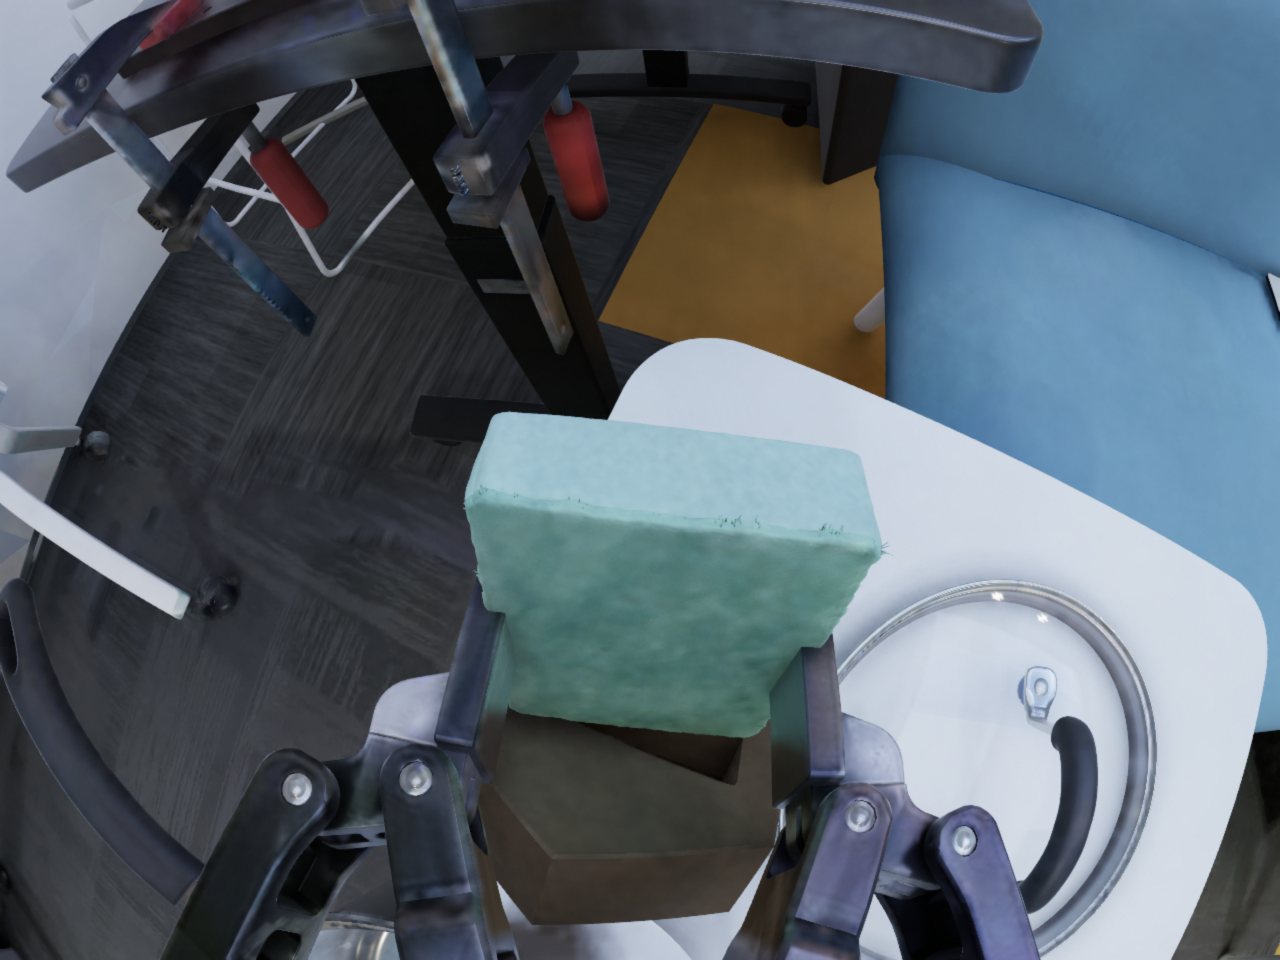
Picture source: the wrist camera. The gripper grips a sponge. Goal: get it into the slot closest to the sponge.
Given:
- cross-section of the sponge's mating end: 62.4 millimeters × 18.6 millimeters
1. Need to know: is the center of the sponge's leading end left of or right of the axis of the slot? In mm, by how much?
0.0 mm
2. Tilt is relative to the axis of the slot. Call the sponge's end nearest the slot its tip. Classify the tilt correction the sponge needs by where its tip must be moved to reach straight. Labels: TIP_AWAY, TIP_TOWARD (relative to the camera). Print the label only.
TIP_TOWARD
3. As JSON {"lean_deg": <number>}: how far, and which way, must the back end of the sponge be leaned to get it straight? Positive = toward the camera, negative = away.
{"lean_deg": -29}
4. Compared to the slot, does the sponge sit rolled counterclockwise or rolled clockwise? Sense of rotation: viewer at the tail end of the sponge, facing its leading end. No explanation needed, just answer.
counterclockwise
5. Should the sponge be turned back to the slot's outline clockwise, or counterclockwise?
clockwise
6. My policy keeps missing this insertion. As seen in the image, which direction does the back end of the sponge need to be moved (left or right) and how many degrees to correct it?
Right, 2 degrees
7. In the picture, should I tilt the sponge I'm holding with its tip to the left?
Yes
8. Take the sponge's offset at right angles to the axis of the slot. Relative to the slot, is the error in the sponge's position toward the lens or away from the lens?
Toward the lens
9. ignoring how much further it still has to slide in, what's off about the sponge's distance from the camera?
it's too close
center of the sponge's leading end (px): (635, 699)
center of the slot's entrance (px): (628, 719)
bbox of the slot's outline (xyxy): [509, 660, 742, 782]
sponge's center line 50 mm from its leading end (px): (657, 593)
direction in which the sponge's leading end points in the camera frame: [-0.09, 0.68, 0.72]
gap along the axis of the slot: 10.9 mm
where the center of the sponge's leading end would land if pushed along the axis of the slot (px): (625, 729)
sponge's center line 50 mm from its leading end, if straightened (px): (691, 522)
